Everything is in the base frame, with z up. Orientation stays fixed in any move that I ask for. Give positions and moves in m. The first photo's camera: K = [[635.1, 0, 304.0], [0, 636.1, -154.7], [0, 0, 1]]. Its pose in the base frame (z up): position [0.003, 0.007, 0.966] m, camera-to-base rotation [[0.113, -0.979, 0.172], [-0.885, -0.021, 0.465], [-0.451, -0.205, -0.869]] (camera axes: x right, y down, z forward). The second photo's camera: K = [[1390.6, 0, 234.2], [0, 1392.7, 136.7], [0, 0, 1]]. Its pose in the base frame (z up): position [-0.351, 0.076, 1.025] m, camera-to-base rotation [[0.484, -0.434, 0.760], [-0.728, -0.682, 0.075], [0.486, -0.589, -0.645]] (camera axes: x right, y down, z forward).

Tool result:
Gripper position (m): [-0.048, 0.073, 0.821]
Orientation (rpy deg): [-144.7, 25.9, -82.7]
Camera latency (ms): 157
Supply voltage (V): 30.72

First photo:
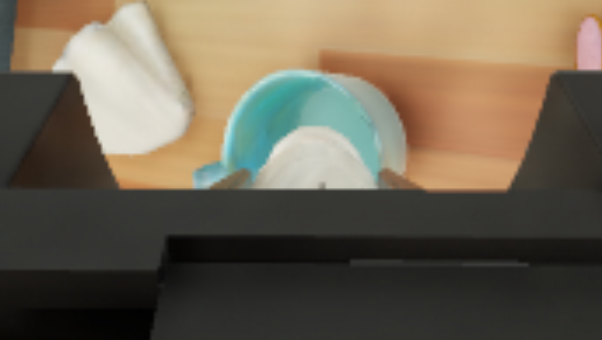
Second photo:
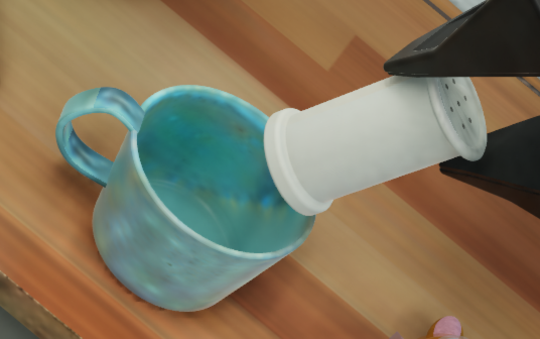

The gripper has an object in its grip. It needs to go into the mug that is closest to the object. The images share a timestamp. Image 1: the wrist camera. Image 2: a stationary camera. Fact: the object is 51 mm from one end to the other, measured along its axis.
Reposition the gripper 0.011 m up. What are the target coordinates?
[-0.048, 0.073, 0.832]
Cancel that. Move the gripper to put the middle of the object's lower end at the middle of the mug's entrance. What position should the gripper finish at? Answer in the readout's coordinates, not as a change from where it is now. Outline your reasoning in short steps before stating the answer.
Now at [-0.048, 0.073, 0.821]
Move by [-0.002, 0.013, -0.015]
x: -0.048 - 0.002 = -0.050
y: 0.073 + 0.013 = 0.086
z: 0.821 - 0.015 = 0.806
Answer: [-0.050, 0.086, 0.806]
